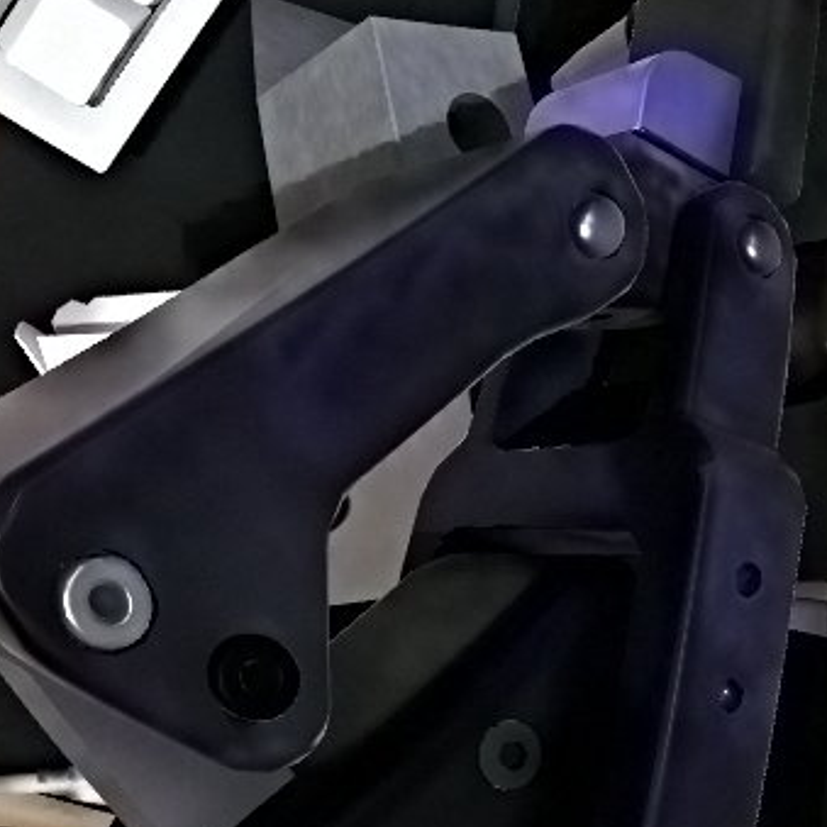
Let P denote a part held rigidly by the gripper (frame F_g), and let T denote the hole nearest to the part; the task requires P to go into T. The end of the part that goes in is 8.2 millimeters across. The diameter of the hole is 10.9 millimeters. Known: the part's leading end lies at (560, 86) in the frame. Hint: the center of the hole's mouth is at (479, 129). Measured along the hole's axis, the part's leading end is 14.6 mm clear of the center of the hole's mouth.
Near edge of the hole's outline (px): (454, 143)
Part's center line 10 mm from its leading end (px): (614, 61)
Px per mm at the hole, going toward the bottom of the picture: 7.3
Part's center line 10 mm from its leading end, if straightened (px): (612, 55)
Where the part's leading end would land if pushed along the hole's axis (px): (492, 126)
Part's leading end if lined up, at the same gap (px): (548, 88)
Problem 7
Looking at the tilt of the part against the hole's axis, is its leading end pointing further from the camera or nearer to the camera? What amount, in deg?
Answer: Further, 1.6 degrees
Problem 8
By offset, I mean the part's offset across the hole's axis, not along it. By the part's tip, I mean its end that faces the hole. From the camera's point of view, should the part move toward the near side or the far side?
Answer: Toward the near side.
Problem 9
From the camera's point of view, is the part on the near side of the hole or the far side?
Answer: The far side.
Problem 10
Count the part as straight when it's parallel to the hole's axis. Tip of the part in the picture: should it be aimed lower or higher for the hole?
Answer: lower
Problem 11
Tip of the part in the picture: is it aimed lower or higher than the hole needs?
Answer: higher
